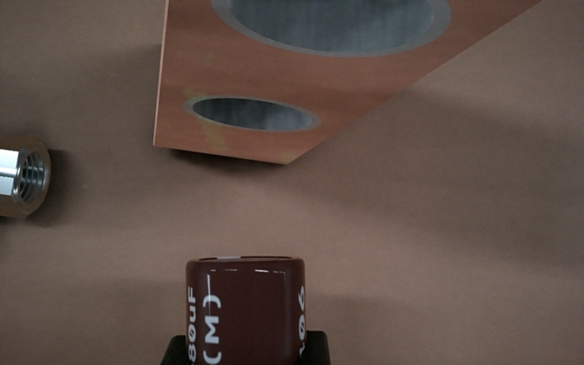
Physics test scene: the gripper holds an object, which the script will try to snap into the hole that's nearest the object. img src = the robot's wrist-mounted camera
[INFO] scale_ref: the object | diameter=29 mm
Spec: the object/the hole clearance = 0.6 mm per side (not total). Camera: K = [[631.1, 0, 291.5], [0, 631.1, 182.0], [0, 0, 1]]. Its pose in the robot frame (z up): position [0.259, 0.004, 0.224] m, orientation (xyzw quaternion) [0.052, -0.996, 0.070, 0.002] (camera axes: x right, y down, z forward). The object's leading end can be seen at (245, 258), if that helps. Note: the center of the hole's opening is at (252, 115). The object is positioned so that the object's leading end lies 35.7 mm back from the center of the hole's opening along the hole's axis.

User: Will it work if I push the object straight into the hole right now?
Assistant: Not yet. Swing the object's tail end 7° left and 4° towards the camera, pivoting on its leading end. Move the object 2.4 mm left. Then slide it straight in.

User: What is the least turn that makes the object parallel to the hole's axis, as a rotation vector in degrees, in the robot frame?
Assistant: [4, 0, -7]

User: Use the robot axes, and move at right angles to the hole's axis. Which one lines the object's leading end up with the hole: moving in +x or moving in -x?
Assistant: +x
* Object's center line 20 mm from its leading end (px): (246, 341)
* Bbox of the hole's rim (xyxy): [192, 98, 311, 130]
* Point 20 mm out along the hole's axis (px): (243, 193)
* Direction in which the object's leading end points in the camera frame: [-0.02, -1.00, 0.07]
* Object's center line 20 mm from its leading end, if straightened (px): (236, 341)
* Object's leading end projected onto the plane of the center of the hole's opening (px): (261, 116)
